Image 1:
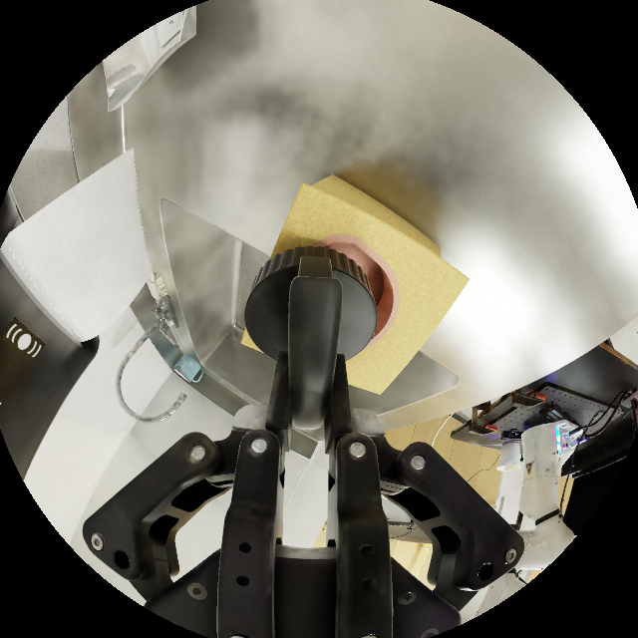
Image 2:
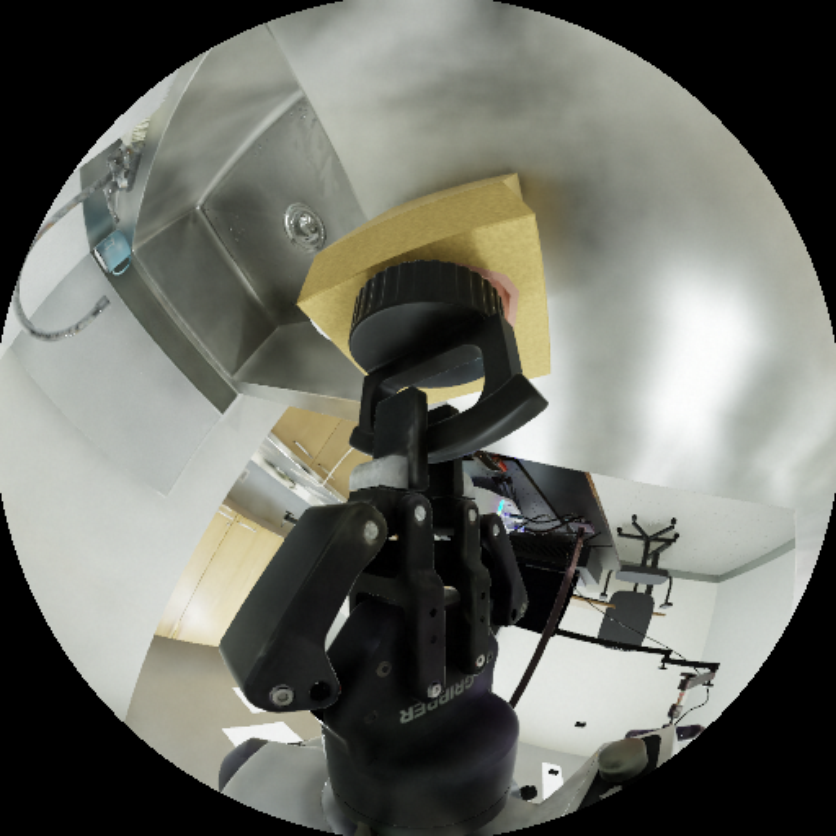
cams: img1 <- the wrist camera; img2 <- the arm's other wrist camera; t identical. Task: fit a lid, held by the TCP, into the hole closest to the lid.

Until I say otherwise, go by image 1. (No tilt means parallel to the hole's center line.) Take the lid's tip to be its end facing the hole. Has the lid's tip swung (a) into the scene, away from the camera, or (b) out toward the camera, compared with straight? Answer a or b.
b
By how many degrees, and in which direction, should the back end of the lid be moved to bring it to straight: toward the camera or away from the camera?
9.4°, toward the camera
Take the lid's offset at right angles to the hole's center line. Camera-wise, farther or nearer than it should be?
Nearer
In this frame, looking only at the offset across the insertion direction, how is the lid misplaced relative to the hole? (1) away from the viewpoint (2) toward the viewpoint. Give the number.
2
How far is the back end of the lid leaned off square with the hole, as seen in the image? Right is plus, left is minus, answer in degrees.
2.9°
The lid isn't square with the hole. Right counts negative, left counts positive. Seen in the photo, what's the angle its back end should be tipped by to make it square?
2.9°
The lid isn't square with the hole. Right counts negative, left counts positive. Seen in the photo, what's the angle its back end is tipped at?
-2.9°
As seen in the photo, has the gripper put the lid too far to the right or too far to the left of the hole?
It has put it too far to the left.
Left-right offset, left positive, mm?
15.4 mm
